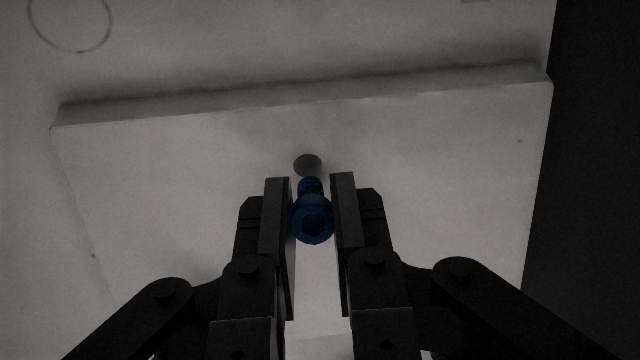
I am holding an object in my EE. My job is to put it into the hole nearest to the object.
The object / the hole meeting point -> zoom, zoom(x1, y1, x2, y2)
zoom(230, 130, 400, 300)
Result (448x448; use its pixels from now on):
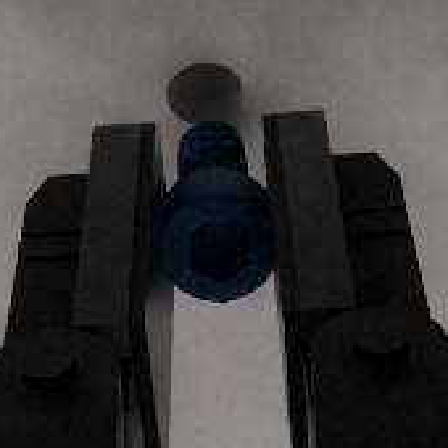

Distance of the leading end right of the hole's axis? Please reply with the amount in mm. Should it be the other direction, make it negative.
0.1

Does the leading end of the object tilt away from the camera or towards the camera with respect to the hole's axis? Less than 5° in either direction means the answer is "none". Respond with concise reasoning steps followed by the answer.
Leading end at (210, 150)
20 mm back along its center line: (216, 218)
If it were straight, that would be at (220, 262)
The difference has a component of 39.1 px towards the camera
At about 6.85 px/mm, that's 39.1 / 6.85 = 5.7 mm
Its rear end leans asin(5.7 / 20) = 17° that way, so its leading end points away from the camera
Answer: Away

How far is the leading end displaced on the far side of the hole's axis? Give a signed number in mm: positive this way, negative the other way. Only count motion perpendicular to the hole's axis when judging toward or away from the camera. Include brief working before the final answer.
Leading end at (210, 150), hole at (205, 94)
Gap along the axis ≈ 3.4 mm
Pushed straight in, it lands at (209, 133)
Its miss has a component of 38.7 px away from the camera
Scale that way ≈ 6.63 px/mm
Offset = 38.7 / 6.63 = 5.8 mm
Answer: 5.8

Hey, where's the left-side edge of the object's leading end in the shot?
(176, 153)

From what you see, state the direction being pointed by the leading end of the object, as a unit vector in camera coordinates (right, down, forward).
[-0.05, -0.36, 0.93]

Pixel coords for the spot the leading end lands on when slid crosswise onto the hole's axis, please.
(206, 112)
